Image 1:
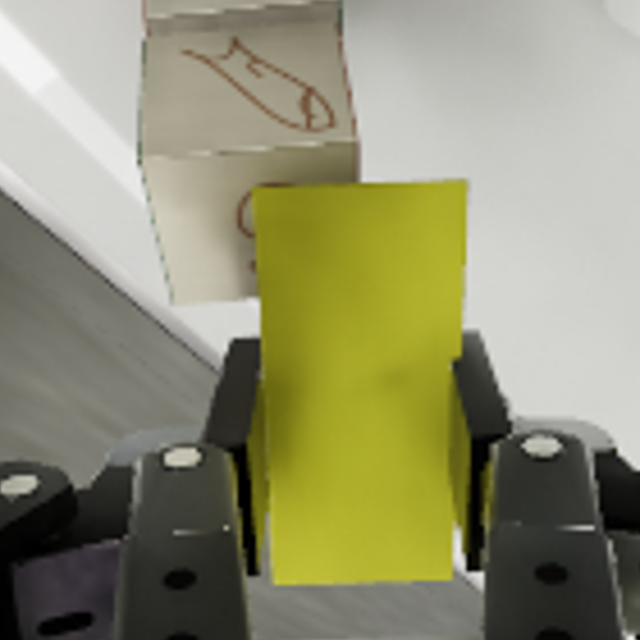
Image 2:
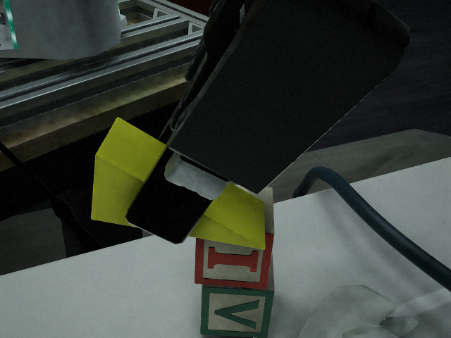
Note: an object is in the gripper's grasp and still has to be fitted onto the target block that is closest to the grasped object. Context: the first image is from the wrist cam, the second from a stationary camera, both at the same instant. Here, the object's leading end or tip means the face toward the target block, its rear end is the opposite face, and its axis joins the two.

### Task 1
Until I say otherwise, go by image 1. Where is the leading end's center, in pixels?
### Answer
[359, 343]
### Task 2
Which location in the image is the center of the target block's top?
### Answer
[258, 230]
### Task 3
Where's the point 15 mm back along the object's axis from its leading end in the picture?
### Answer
[363, 411]
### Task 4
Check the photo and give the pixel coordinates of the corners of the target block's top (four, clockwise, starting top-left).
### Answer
[134, 159], [361, 138], [363, 291], [170, 309]
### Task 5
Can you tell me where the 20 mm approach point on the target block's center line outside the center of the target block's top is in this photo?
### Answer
[265, 332]
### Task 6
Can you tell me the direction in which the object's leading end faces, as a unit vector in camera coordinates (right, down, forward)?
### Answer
[-0.01, -0.74, 0.68]
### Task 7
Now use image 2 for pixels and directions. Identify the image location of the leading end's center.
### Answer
[183, 210]
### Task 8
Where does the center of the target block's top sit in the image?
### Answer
[236, 206]
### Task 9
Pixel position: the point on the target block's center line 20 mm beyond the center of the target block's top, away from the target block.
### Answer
[240, 164]
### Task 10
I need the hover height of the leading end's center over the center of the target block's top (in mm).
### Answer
6.9
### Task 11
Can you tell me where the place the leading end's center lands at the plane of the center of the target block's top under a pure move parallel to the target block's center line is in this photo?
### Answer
[183, 225]
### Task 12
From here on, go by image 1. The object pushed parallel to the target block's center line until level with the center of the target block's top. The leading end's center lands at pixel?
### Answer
[354, 311]
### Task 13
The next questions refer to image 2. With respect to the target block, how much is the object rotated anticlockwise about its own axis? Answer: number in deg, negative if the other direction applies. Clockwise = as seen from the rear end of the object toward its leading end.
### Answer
-1
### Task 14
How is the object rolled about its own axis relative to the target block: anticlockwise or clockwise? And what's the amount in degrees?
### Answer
1 degree clockwise
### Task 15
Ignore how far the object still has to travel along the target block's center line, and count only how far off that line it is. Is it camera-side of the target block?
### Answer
Yes.
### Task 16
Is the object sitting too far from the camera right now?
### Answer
No
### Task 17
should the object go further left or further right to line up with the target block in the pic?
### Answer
further right
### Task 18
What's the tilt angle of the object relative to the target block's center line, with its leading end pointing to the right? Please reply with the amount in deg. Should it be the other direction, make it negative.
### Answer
-6
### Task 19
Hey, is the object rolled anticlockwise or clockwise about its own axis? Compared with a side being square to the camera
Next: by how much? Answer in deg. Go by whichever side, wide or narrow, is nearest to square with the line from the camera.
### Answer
2 degrees clockwise
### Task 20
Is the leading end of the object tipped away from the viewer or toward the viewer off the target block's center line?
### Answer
toward
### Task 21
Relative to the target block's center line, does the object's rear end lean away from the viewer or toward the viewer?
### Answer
away
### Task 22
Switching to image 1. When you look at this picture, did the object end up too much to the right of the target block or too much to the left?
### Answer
right
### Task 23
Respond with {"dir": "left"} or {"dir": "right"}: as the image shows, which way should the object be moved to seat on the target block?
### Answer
{"dir": "left"}
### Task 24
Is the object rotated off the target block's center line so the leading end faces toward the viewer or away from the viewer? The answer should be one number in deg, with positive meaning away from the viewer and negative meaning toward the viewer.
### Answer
6
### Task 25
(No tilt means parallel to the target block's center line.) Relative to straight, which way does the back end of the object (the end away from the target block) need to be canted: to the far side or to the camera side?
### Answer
Far side
